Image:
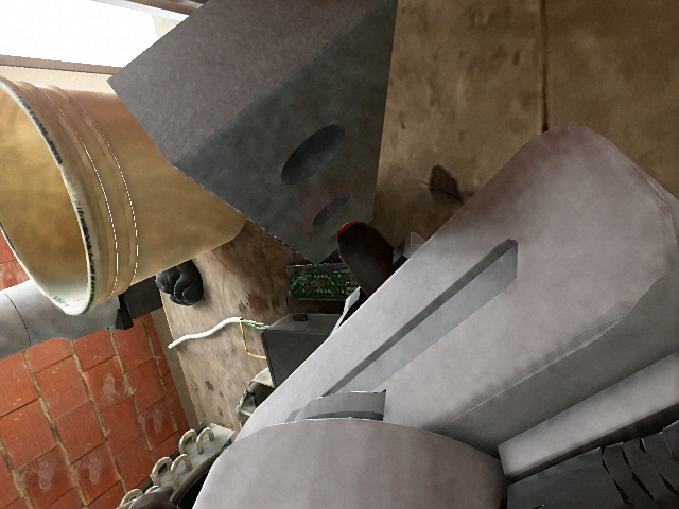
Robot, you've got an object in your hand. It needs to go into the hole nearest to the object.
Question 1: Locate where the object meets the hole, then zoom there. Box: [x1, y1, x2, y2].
[300, 180, 410, 290]
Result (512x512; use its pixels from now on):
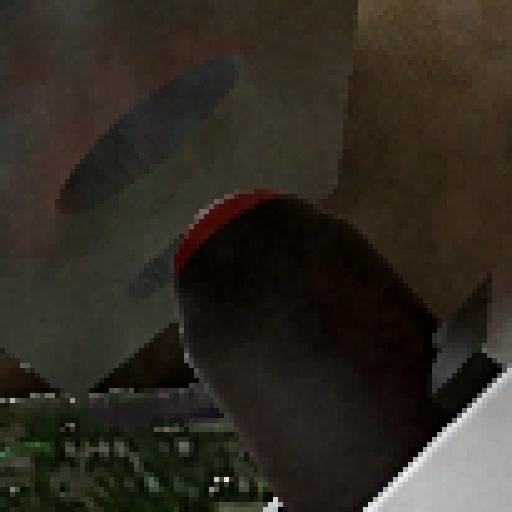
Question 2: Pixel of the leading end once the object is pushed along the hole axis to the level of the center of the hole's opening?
(147, 136)
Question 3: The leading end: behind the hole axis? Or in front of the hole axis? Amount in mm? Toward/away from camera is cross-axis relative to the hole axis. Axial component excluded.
Unclear from this view: somewhere between 8 mm in front and 3 mm behind. I'd look again from closer, or from another side.
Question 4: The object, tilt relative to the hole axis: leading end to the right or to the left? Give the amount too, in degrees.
2.6 deg right
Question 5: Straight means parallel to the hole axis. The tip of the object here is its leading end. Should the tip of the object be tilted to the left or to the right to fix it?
The tip should be tilted to the left.
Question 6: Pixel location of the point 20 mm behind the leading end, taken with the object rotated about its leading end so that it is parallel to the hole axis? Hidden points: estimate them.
(319, 340)
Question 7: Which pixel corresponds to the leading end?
(214, 216)
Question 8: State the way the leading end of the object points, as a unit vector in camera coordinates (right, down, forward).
[-0.54, -0.75, 0.37]
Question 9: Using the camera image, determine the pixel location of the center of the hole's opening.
(149, 136)
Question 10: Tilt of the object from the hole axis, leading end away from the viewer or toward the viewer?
Away
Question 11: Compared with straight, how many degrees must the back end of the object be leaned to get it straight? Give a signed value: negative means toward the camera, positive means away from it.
+14.0°
